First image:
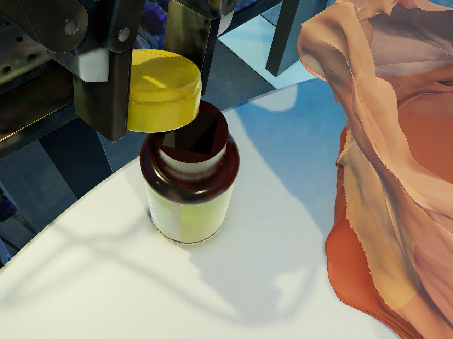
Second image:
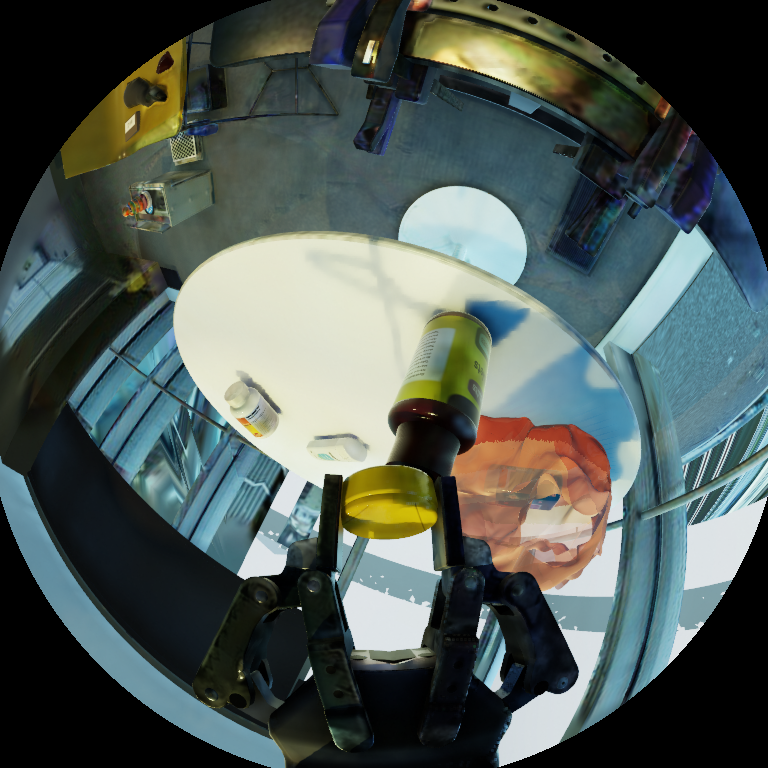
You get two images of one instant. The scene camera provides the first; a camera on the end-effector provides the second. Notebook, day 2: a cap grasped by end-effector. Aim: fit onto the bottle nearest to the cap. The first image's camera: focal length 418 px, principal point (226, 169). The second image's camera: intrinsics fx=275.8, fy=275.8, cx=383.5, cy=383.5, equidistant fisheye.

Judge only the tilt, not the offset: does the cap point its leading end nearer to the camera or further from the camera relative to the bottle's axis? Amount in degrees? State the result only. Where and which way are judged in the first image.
27° nearer
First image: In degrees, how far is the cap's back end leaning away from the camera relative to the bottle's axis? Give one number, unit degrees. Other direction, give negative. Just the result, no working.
27
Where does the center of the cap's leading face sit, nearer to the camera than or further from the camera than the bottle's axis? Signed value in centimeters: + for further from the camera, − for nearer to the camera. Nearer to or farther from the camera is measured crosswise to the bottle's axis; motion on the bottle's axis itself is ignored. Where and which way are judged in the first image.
0.3
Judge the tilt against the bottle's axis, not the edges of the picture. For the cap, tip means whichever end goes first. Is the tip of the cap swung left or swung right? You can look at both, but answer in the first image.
It's swung left.
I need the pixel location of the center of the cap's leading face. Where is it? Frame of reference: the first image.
(149, 105)
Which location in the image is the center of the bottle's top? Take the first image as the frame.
(191, 129)
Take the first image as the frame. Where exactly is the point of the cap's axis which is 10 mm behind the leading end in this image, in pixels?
(149, 82)
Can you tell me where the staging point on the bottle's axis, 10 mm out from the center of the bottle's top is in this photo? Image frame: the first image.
(192, 117)
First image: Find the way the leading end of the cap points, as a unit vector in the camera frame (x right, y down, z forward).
[-0.10, 0.79, 0.61]
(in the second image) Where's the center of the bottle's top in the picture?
(415, 476)
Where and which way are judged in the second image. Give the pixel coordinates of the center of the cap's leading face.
(387, 491)
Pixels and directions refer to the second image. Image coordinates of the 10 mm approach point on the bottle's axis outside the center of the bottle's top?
(409, 494)
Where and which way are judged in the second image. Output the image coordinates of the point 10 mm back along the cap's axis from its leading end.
(388, 511)
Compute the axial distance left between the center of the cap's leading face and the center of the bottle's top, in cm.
1.5
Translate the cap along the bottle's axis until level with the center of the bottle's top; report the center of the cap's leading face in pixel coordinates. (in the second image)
(399, 460)
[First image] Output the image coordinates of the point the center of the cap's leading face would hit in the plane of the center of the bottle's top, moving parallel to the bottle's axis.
(152, 125)
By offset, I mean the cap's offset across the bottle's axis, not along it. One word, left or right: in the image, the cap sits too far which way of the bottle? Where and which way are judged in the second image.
left
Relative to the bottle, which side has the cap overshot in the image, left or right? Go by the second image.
Left
